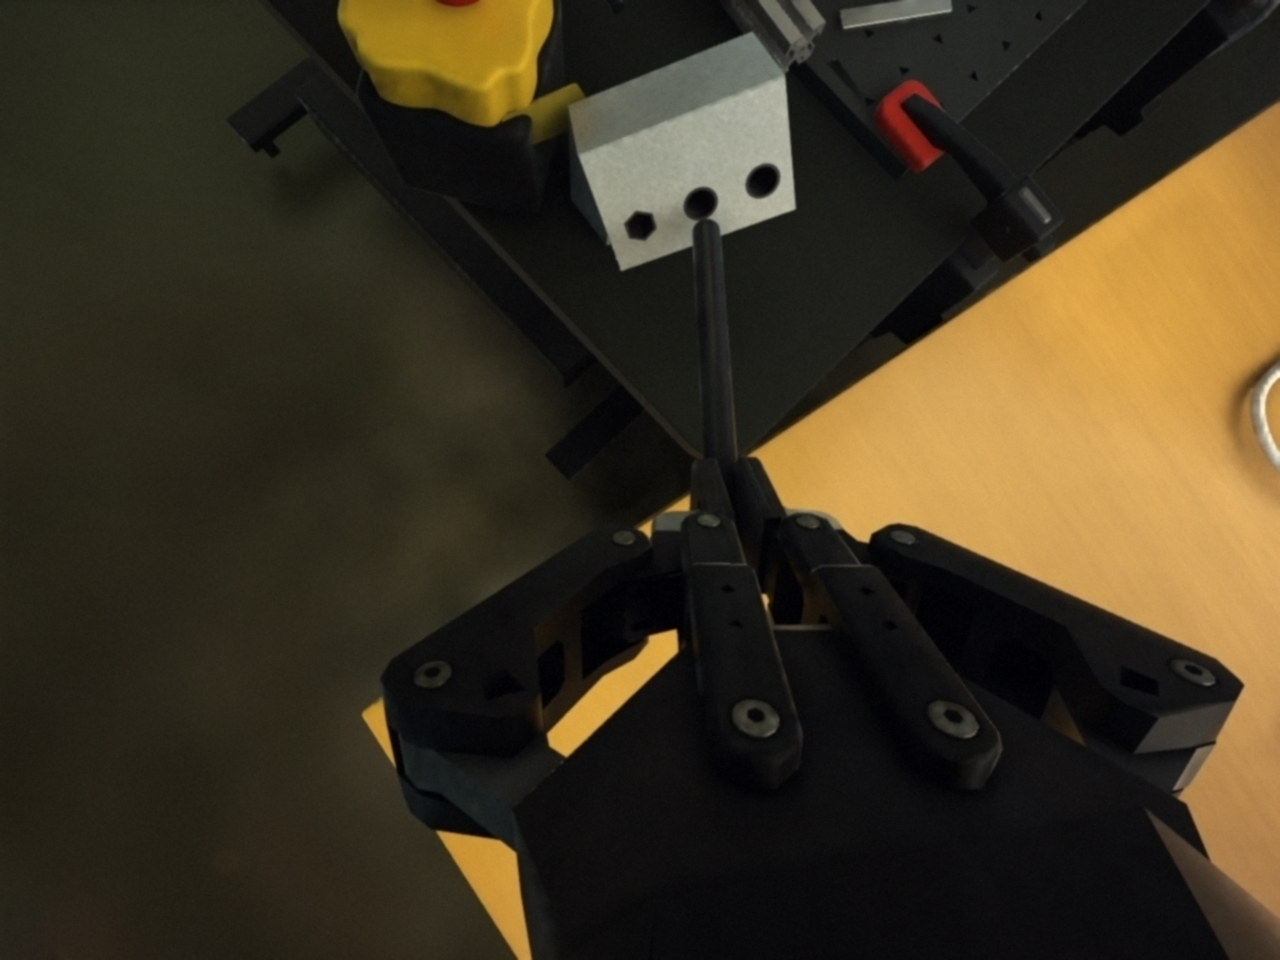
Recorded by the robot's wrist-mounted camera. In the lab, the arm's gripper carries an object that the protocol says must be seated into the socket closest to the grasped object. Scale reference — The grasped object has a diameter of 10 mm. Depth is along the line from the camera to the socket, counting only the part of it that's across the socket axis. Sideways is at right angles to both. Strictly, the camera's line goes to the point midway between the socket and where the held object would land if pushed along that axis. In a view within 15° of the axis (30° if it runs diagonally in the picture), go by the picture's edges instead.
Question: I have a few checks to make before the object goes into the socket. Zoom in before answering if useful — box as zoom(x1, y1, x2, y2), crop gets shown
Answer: zoom(630, 180, 760, 310)
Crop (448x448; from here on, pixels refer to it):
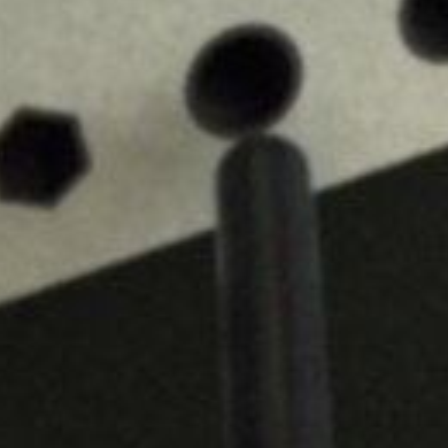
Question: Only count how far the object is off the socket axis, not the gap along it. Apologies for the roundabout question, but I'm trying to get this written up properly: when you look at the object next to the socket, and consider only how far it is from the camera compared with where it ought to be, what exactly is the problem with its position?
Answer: It's too far from the camera
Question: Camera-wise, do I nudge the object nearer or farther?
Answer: nearer
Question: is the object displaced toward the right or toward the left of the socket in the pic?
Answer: toward the left
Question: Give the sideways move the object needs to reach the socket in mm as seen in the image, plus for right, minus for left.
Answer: +1 mm
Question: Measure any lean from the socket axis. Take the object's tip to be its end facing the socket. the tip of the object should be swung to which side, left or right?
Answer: left
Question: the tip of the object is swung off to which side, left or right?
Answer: right
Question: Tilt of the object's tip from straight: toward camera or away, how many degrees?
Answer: Toward, 9°
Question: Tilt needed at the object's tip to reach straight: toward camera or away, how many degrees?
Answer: Away, 9°
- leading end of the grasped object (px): (261, 157)
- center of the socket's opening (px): (244, 82)
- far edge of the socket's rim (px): (260, 124)
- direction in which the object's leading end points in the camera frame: [0.00, -0.92, 0.38]
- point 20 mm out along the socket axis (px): (286, 187)
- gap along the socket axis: 11 mm
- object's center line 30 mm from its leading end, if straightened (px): (330, 329)
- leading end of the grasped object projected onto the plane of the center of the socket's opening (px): (239, 103)
